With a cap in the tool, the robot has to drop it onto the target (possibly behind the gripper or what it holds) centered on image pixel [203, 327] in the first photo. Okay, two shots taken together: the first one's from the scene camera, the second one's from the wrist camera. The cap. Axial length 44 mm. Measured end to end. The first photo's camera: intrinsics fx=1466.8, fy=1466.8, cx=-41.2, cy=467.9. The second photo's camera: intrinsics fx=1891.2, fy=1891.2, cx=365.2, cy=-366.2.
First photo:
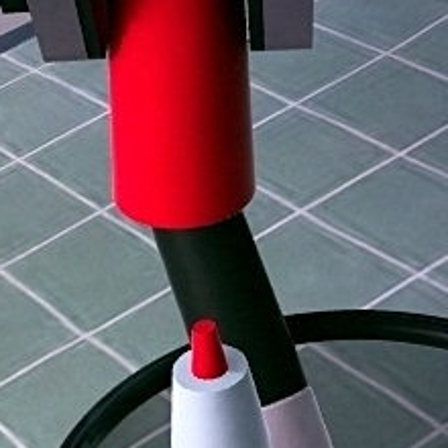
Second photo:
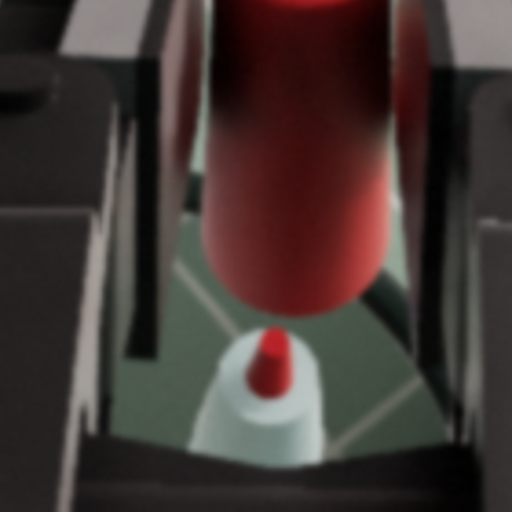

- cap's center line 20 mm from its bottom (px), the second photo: (299, 108)
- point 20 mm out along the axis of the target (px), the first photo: (185, 198)
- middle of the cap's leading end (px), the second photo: (296, 228)
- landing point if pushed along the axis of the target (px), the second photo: (276, 342)
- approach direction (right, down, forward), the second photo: [-0.12, 0.74, 0.66]
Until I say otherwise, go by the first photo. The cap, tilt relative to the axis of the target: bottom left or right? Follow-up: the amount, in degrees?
left, 5°
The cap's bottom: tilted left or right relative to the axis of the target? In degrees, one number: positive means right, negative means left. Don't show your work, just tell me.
-5
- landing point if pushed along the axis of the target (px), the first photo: (203, 327)
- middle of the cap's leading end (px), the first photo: (183, 191)
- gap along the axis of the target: 21.1 mm
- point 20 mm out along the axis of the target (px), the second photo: (294, 234)
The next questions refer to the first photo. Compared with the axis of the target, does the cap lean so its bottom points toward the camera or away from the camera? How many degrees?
toward, 1°
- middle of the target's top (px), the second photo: (275, 342)
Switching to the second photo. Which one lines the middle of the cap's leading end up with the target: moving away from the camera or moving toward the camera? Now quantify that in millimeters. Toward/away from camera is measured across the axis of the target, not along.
0.0 mm
